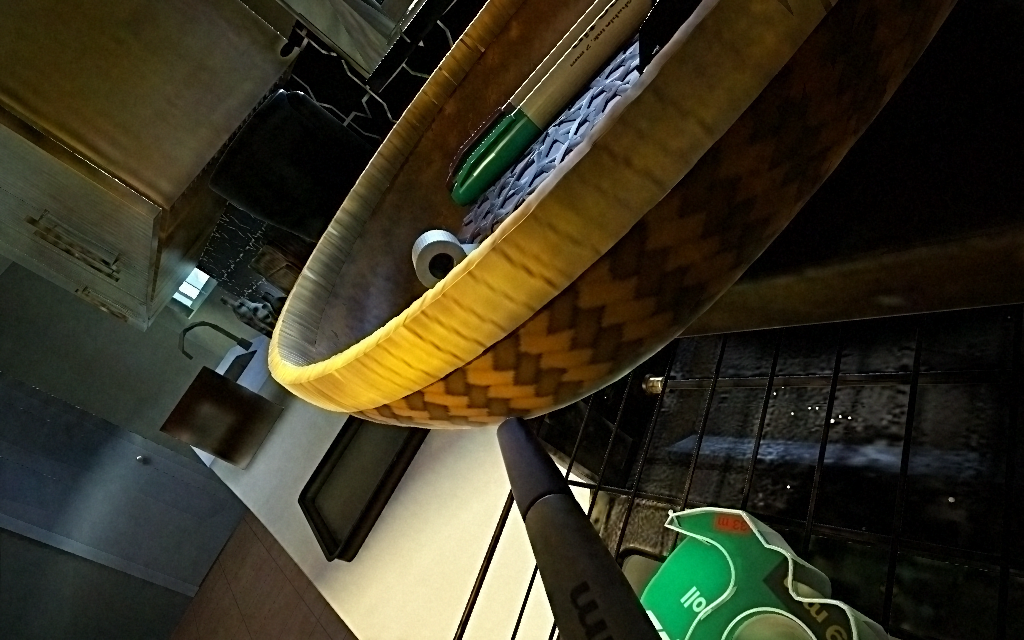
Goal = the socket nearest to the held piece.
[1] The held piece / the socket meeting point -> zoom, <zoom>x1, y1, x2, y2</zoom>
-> <zoom>300, 160, 690, 550</zoom>
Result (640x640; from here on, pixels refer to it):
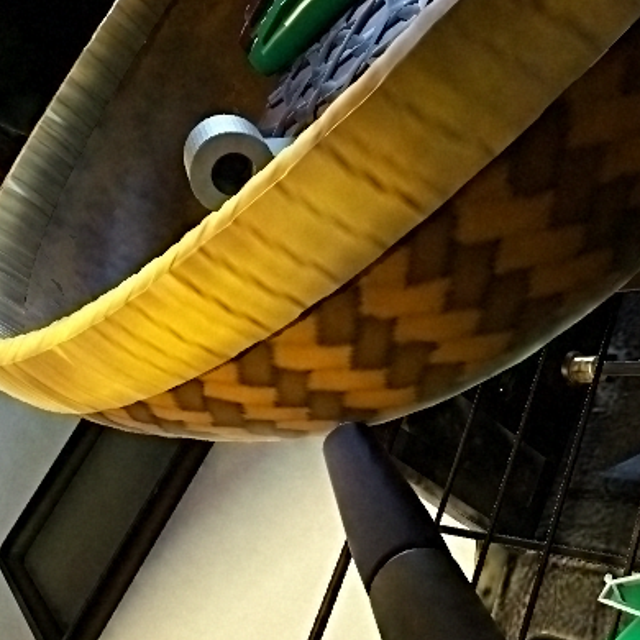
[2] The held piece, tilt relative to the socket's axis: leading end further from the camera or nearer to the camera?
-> Nearer
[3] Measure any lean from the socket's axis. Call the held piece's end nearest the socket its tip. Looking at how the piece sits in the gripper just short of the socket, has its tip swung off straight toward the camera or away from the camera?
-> Its tip has swung 2° toward the camera.
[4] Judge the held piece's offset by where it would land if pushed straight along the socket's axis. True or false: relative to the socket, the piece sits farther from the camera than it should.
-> True
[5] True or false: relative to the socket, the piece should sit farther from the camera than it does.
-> False
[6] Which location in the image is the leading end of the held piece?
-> (349, 444)
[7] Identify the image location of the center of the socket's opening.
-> (233, 174)
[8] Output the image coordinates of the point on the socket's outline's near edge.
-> (224, 154)
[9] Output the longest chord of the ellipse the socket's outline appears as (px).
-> 45 px
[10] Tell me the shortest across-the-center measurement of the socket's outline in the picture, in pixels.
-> 43 px
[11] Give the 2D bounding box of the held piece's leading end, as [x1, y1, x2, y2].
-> [321, 419, 376, 468]
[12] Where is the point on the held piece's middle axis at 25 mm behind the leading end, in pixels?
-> (413, 582)
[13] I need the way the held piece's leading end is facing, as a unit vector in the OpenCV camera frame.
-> [-0.26, -0.39, 0.88]
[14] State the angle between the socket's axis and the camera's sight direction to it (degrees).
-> 18 deg
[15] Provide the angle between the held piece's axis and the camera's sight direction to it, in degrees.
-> 37 deg
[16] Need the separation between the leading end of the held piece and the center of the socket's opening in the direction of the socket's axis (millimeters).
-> 106.2 mm
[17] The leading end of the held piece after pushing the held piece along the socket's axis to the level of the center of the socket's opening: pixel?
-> (239, 190)
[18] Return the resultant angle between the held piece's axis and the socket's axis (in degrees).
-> 2 deg
